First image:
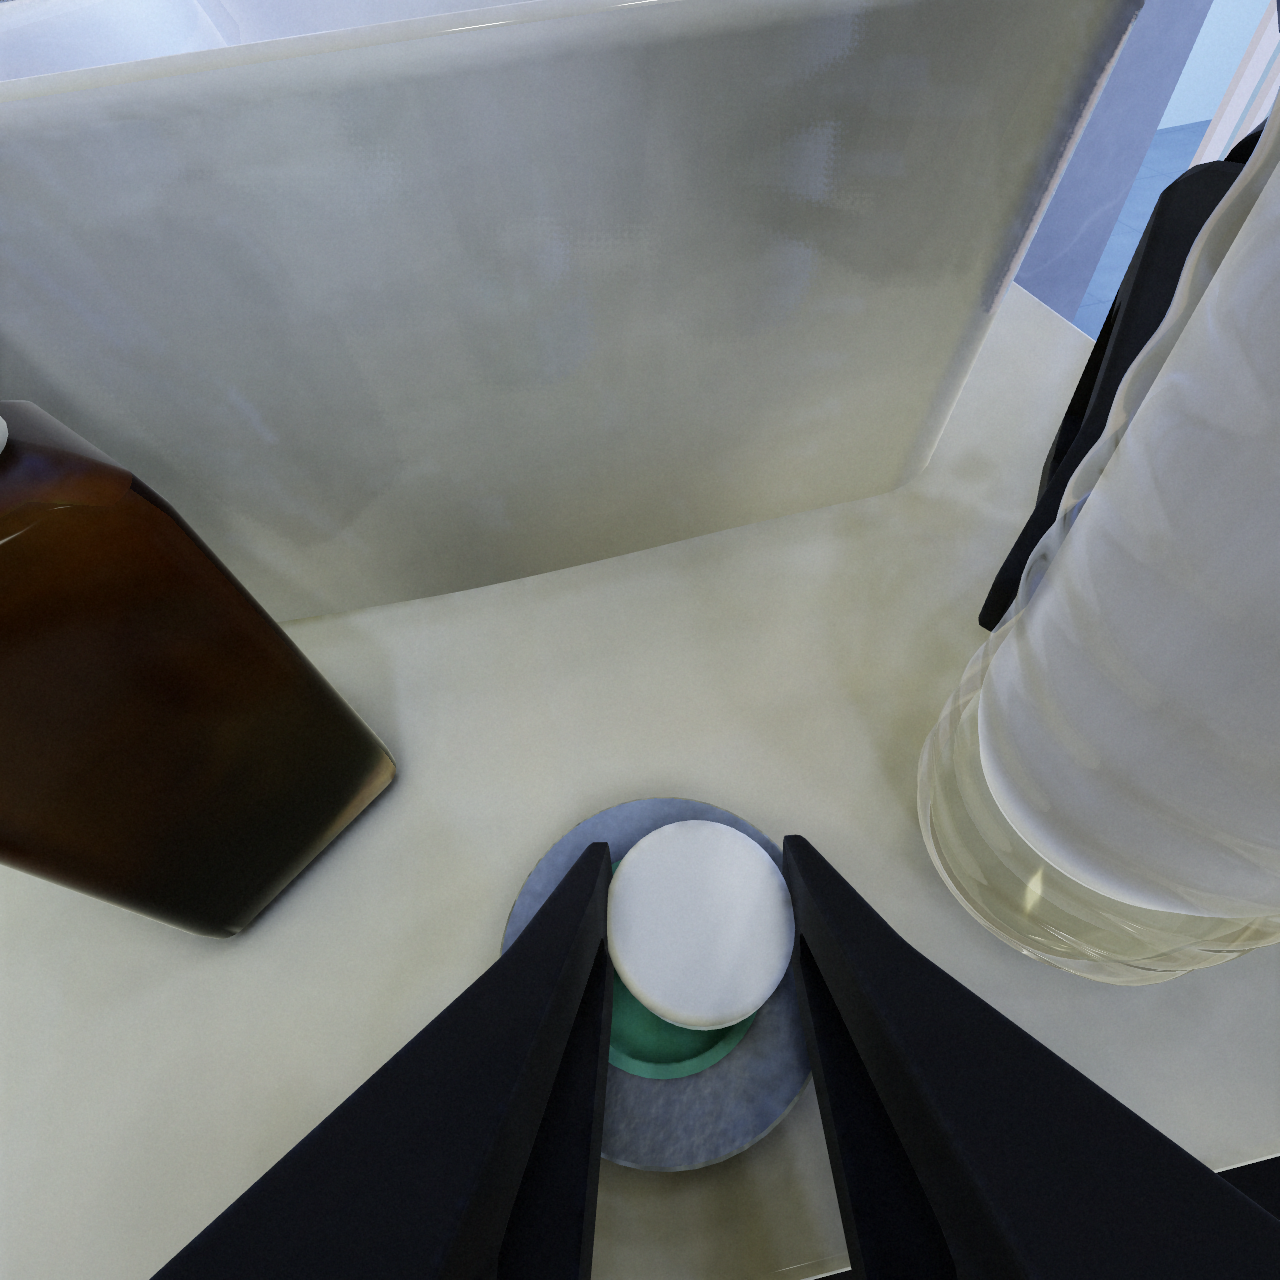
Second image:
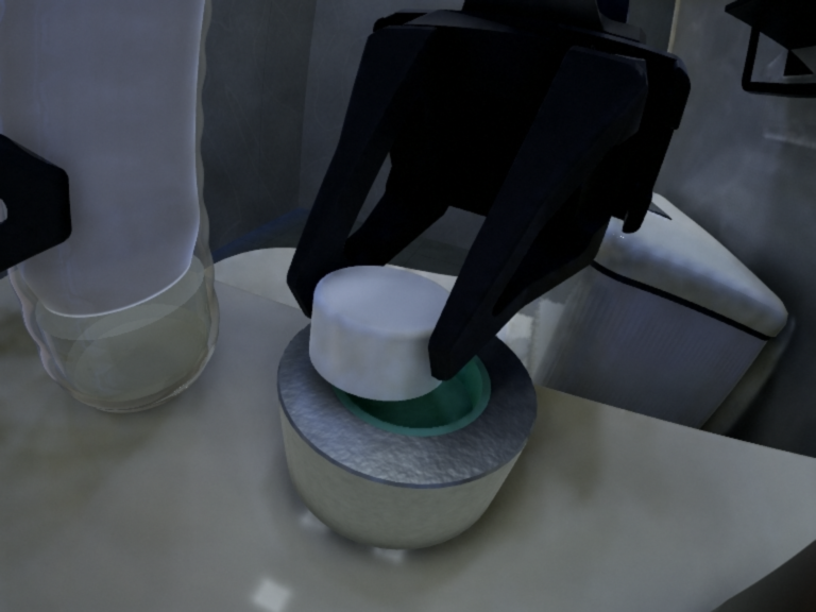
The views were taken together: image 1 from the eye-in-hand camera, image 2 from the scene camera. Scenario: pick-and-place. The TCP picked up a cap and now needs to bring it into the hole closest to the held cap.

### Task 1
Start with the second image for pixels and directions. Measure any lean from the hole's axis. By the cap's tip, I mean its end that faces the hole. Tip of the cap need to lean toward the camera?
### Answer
No
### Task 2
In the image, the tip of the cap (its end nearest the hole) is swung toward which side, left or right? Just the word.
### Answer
left
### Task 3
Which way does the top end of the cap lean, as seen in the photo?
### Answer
Right
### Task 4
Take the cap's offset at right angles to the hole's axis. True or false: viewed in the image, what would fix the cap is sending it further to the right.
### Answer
True
